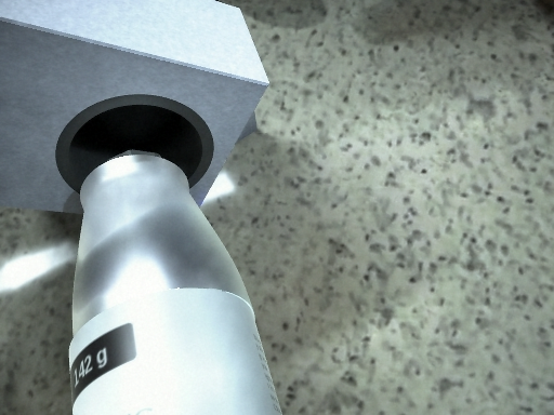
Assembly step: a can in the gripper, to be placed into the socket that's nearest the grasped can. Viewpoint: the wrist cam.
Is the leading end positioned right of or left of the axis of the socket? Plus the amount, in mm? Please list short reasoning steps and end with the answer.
Leading end at (134, 175), socket at (137, 156)
Gap along the axis ≈ 3.2 mm
Pushed straight in, it lands at (133, 169)
Its miss has a component of 6.0 px left
Scale that way ≈ 2.85 px/mm
Offset = 6.0 / 2.85 = 2.1 mm
Answer: 2.1 mm left
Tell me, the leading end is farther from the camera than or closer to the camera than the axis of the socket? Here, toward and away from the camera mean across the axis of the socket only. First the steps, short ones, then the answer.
Leading end at (134, 175), socket at (137, 156)
Gap along the axis ≈ 3.2 mm
Pushed straight in, it lands at (133, 169)
Its miss has a component of 12.1 px farther from the camera
Scale that way ≈ 1.95 px/mm
Offset = 12.1 / 1.95 = 6.2 mm
Answer: Farther
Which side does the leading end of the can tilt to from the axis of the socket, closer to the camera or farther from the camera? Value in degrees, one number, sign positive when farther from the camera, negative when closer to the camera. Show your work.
If it were straight, the can would be seen about 47° from end-on
It's seen about 46° from end-on
Its tail end leans 47 - 46 = 1° closer to the camera, so its leading end points farther from the camera
Answer: 1
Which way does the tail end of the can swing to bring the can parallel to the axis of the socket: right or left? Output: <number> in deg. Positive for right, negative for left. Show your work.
Leading end at (134, 175)
50 mm back along its center line: (155, 290)
If it were straight, that would be at (152, 292)
The difference has a component of 3.1 px right
At about 3.32 px/mm, that's 3.1 / 3.32 = 0.9 mm
Its tail end leans asin(0.9 / 50) = 1° that way, so its leading end points left
Answer: -1
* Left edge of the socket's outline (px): (68, 165)
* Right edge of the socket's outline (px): (203, 147)
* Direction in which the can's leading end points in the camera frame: [-0.28, -0.75, 0.60]
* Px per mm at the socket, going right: 2.9
